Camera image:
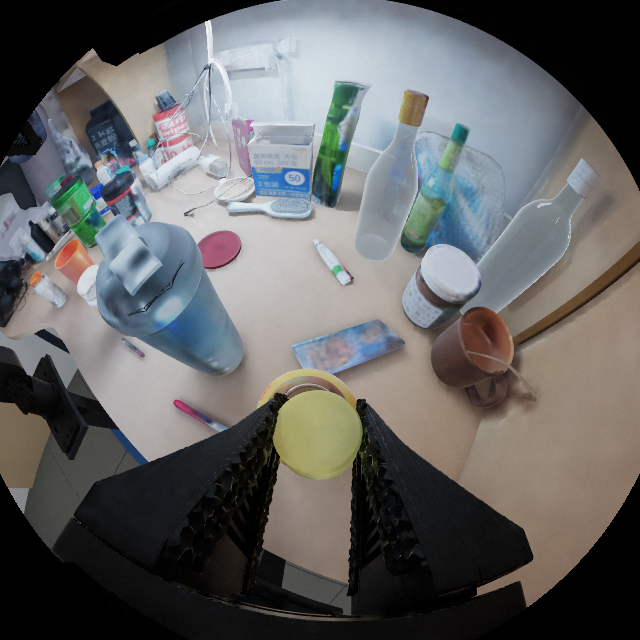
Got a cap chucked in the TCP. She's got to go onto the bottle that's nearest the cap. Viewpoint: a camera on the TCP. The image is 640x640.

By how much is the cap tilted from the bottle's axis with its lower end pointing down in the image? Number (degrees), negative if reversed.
16
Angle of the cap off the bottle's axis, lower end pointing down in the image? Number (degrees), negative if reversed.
16
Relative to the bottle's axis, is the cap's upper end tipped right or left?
Left
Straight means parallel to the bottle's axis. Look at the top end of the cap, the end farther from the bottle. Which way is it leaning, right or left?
Left
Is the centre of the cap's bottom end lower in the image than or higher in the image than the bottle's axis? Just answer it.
Lower
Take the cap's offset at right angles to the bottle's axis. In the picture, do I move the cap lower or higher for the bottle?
Move it higher in the picture.
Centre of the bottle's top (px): [308, 413]
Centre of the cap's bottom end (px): [318, 441]
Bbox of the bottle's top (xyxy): [278, 384, 338, 442]
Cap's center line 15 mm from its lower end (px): [317, 430]
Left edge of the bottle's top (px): [278, 412]
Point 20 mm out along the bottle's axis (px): [309, 409]
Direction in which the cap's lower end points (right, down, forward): [0.03, 0.67, 0.74]
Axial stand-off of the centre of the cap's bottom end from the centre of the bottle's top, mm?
Can't tell exactly when looking along the axis: about 0 to 8 mm. A look from the side would help.
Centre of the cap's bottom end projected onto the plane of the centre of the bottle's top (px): [317, 440]
